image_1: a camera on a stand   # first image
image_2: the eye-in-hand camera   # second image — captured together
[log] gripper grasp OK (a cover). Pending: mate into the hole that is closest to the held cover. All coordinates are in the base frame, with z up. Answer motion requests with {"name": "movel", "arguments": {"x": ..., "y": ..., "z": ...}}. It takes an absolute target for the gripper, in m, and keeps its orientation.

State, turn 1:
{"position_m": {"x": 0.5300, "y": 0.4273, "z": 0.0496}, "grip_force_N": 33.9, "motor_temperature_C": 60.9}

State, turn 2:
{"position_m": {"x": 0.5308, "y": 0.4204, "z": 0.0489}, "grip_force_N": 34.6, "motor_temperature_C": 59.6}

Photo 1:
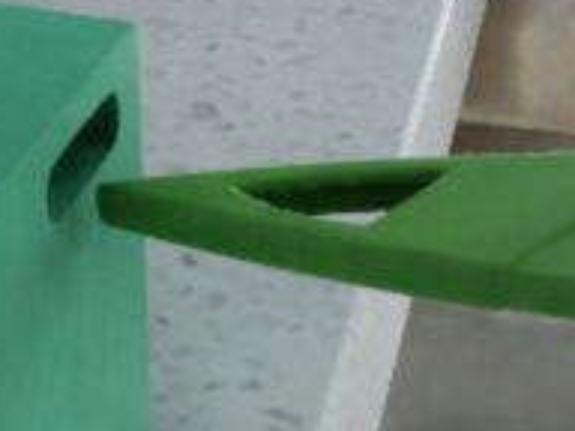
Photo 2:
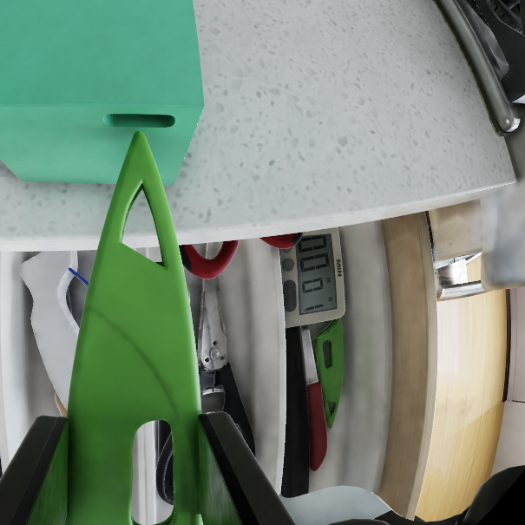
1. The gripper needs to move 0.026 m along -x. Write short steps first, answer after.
Now at {"x": 0.5308, "y": 0.4204, "z": 0.0489}
Move by {"x": -0.0260, "y": 0.0000, "z": 0.0000}
x: 0.5308 - 0.0260 = 0.5048
y: 0.4204 + 0.0000 = 0.4204
z: 0.0489 + 0.0000 = 0.0489
=> {"name": "movel", "arguments": {"x": 0.5048, "y": 0.4204, "z": 0.0489}}
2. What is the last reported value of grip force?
34.6 N
